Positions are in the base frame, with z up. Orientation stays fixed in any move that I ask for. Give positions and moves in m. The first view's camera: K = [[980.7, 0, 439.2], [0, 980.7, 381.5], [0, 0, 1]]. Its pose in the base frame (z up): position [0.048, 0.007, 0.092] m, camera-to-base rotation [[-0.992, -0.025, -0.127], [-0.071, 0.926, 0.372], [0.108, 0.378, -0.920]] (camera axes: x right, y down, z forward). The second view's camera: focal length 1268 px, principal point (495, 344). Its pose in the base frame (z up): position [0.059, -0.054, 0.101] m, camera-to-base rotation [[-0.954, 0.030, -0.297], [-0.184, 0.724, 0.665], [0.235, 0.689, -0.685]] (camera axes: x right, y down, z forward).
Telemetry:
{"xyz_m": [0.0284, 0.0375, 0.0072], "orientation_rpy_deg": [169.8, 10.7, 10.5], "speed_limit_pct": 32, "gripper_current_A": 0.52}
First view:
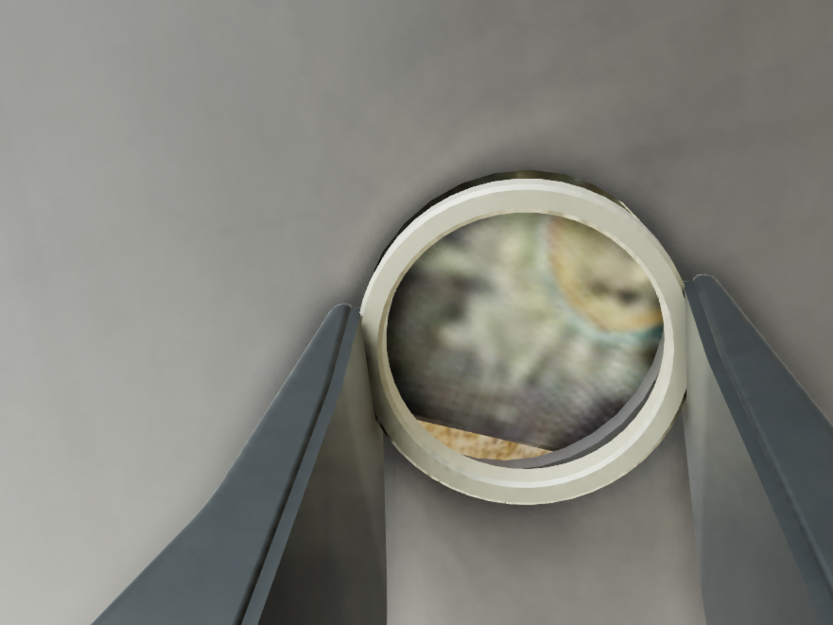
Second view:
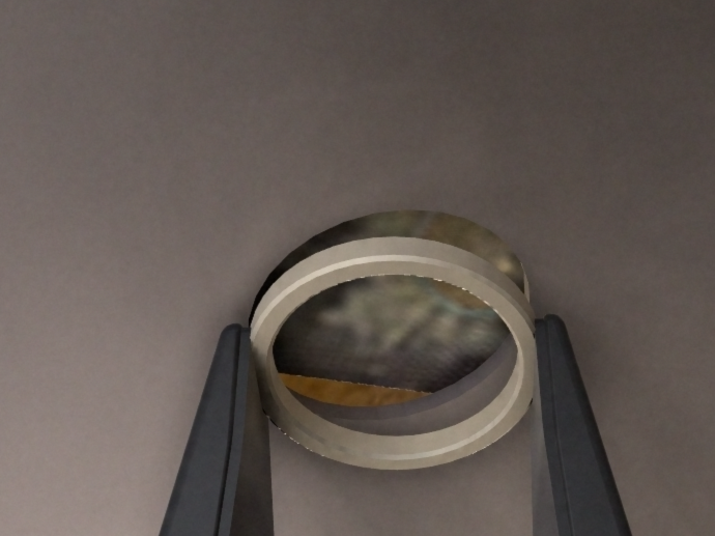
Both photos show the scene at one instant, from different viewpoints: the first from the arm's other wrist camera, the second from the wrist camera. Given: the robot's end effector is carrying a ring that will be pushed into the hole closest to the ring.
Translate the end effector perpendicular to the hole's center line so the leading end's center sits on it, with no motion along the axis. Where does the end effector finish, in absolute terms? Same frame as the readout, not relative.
[0.0280, 0.0376, 0.0072]
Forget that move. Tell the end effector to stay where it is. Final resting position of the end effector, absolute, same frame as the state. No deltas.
[0.0284, 0.0375, 0.0072]
